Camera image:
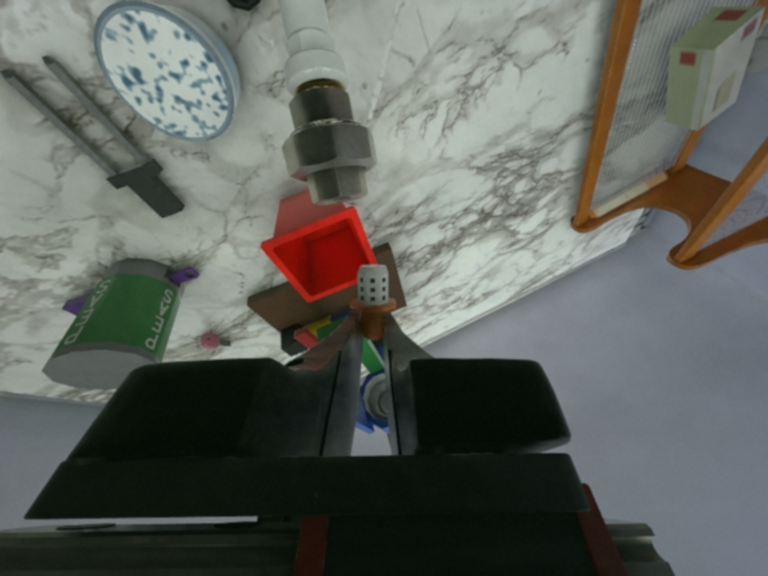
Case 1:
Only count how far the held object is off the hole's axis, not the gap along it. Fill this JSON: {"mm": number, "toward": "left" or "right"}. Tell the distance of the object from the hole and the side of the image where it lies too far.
{"mm": 9.6, "toward": "right"}

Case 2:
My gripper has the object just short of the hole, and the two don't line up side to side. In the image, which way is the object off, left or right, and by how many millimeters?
Right, 9.6 mm

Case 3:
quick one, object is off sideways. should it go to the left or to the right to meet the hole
to the left

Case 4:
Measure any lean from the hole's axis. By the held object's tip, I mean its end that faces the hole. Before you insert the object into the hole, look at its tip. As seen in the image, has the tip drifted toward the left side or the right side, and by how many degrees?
The right side, 10 degrees

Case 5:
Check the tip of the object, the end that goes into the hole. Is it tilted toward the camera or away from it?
Away from it

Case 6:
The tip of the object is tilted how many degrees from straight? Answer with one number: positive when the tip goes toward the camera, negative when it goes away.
-4°
